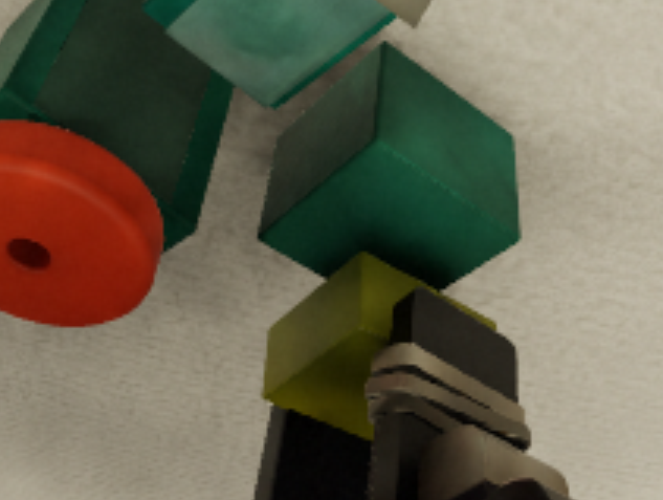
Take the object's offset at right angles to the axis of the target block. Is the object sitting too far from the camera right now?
Yes
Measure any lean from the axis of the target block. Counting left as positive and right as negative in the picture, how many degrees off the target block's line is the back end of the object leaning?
-3°
